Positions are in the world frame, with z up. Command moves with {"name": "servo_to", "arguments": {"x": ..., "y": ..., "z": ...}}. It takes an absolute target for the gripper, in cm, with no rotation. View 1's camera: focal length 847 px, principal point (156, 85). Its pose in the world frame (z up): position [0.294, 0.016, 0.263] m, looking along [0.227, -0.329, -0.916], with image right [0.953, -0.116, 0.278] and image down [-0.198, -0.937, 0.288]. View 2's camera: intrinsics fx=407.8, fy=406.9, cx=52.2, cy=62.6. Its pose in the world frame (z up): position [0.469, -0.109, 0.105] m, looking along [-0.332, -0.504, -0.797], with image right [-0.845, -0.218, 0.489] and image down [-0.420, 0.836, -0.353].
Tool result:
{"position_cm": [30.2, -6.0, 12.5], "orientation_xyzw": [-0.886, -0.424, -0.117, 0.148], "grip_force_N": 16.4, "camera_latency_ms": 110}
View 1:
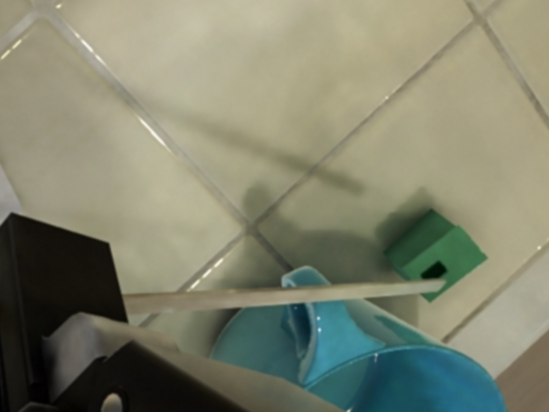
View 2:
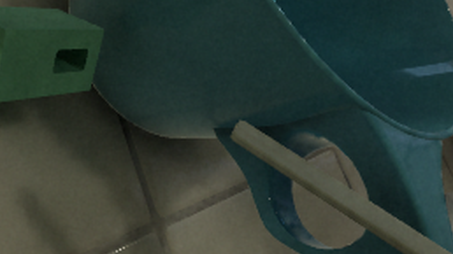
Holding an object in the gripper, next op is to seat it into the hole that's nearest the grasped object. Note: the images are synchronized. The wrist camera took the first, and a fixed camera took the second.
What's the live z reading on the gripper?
12.5
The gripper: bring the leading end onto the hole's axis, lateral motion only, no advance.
{"name": "servo_to", "arguments": {"x": 30.2, "y": -5.8, "z": 12.4}}
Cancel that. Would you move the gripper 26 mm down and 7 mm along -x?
{"name": "servo_to", "arguments": {"x": 29.5, "y": -6.0, "z": 9.9}}
